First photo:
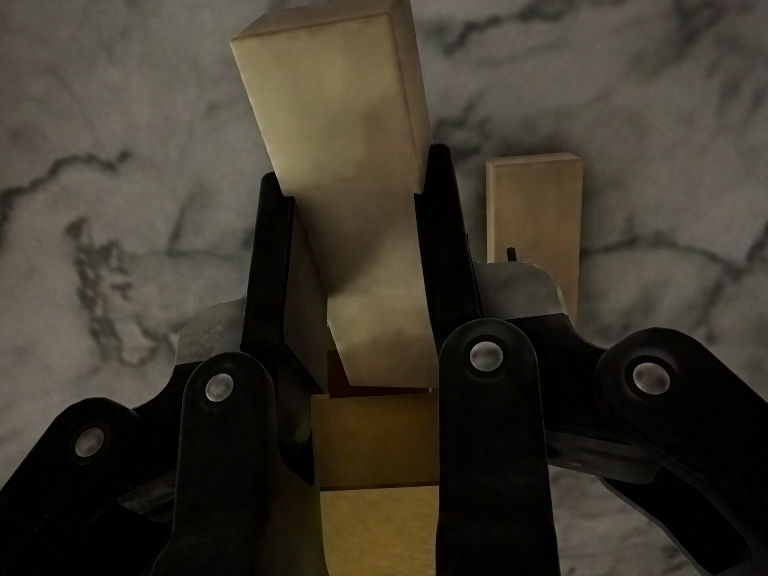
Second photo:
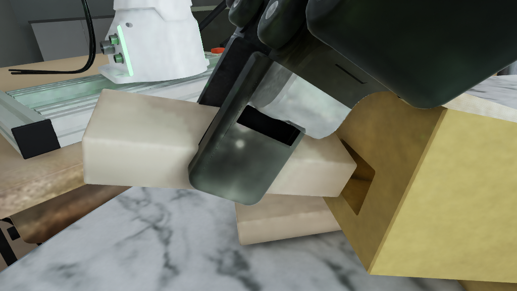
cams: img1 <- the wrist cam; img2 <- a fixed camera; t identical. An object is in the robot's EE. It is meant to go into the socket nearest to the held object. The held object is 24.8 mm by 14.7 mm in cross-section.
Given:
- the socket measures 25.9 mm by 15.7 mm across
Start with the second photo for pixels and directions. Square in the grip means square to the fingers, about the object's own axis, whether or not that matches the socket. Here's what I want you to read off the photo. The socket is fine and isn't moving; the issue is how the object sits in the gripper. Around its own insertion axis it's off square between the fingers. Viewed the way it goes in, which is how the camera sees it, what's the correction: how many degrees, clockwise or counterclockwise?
11 degrees counterclockwise

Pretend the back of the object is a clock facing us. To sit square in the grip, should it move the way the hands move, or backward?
It should move backward, 11°.

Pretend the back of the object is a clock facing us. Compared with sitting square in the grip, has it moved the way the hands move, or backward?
It has moved the way the hands move, 11°.

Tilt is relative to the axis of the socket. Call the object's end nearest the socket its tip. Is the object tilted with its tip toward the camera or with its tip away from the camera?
It's tilted 7° with its tip away from the camera.

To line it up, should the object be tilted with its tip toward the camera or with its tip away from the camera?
Tilt it 7° with its tip toward the camera.

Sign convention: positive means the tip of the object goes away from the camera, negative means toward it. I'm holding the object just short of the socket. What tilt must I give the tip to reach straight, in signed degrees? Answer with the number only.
-7

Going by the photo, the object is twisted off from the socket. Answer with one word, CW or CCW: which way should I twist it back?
CCW

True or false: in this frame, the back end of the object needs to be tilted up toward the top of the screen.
True

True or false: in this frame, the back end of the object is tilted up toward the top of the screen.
False

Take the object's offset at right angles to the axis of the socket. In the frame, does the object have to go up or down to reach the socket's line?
It has to go down in the frame.

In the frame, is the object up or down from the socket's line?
It's up from the line in the frame.

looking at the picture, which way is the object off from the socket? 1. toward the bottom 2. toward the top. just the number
2

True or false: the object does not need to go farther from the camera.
True

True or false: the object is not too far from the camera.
False

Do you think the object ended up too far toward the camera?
No
